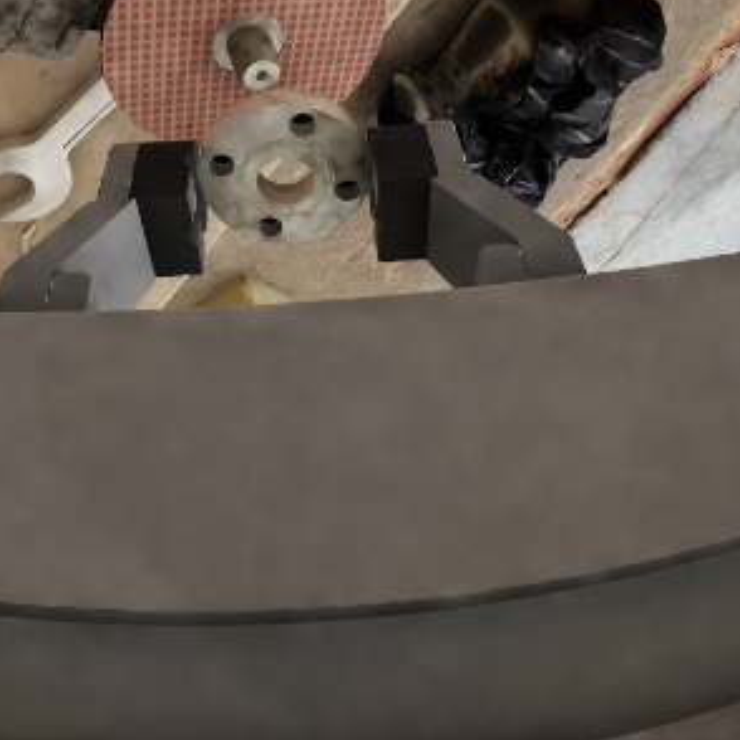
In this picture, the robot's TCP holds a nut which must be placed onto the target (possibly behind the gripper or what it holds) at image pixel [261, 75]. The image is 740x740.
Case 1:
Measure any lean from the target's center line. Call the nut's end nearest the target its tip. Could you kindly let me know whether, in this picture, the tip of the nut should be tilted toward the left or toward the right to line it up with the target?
The tip should be tilted toward the left.
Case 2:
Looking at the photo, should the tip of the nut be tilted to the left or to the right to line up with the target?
To the left.
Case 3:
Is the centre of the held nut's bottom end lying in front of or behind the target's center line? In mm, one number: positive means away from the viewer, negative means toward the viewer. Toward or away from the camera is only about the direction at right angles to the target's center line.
-2.7
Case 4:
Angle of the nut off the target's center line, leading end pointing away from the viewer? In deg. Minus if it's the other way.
15
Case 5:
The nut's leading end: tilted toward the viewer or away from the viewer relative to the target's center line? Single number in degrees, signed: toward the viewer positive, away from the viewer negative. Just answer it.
-15
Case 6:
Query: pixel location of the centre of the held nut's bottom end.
(285, 162)
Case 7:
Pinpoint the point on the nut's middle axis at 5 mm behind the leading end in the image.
(285, 178)
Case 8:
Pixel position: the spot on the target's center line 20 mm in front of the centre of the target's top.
(289, 142)
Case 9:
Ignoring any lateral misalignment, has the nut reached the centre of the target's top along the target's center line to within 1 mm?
No
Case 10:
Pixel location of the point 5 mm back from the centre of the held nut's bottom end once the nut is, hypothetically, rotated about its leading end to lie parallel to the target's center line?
(293, 181)
